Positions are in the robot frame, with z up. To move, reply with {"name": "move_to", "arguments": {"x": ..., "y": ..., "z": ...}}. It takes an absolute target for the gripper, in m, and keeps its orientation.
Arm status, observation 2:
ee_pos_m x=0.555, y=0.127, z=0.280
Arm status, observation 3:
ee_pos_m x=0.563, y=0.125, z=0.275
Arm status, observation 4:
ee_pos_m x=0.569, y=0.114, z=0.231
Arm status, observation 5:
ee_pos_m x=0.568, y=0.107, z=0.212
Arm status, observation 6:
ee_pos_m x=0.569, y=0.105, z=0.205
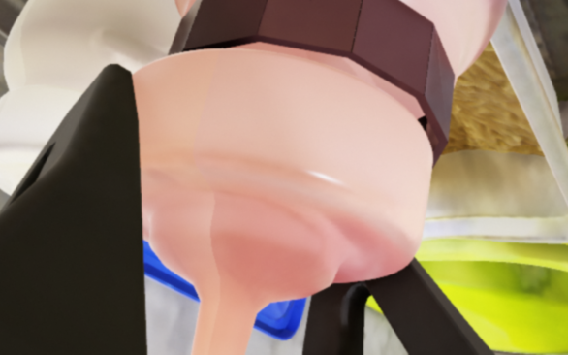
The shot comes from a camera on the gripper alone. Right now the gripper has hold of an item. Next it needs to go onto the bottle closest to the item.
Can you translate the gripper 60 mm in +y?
{"name": "move_to", "arguments": {"x": 0.569, "y": 0.165, "z": 0.205}}

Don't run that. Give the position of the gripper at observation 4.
x=0.569, y=0.114, z=0.231

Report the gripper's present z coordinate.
0.205
